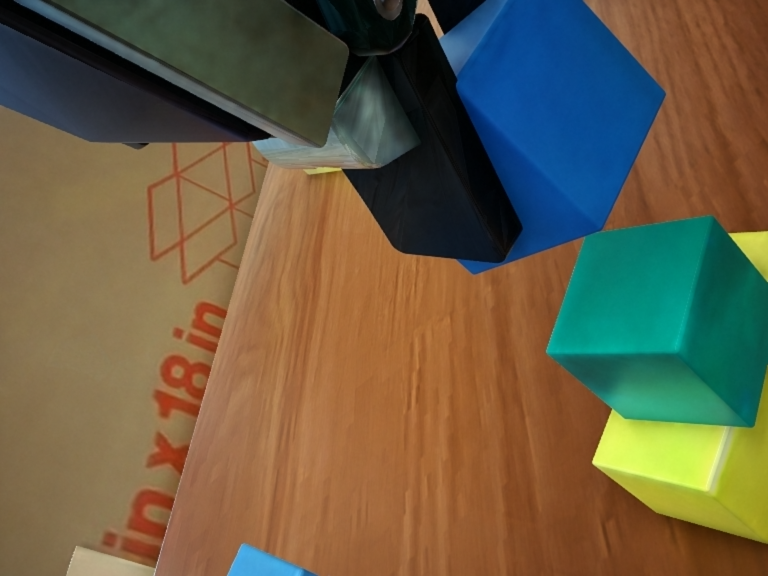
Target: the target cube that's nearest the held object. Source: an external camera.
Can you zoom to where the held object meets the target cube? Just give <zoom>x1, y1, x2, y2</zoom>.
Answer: <zoom>348, 10, 768, 430</zoom>
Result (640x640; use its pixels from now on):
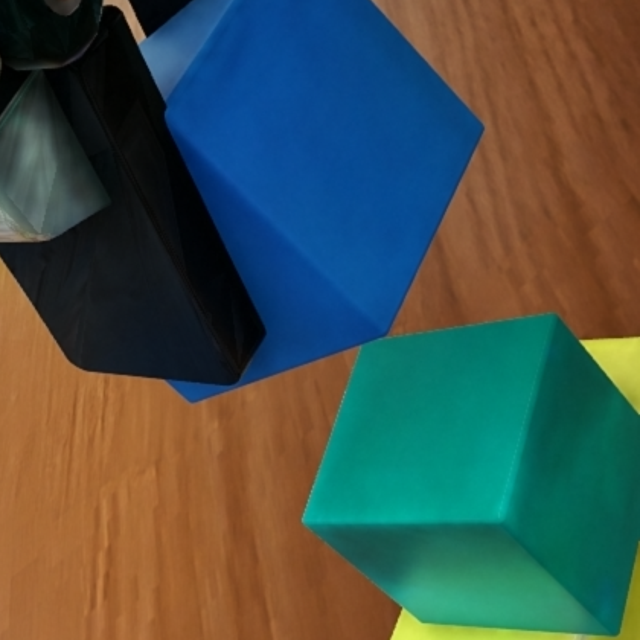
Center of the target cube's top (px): [422, 420]
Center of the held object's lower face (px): [332, 274]
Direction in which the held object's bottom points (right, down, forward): [0.73, 0.62, 0.29]
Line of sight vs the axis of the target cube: 47°
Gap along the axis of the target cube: 31.4 mm
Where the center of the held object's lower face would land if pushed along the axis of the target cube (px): [482, 431]
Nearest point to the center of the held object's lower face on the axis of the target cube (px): [273, 271]

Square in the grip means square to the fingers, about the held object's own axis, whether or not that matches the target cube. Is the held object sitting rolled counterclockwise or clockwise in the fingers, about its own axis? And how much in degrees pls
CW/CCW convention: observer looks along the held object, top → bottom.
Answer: Counterclockwise, 1°

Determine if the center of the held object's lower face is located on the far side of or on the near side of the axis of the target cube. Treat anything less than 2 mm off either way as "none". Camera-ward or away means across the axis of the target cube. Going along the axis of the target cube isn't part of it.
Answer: Near side

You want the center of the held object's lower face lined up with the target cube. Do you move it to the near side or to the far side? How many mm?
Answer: Far side, 8.2 mm

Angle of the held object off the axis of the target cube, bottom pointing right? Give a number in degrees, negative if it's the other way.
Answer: 1

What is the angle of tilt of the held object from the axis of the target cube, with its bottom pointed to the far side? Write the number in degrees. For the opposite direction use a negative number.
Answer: -14
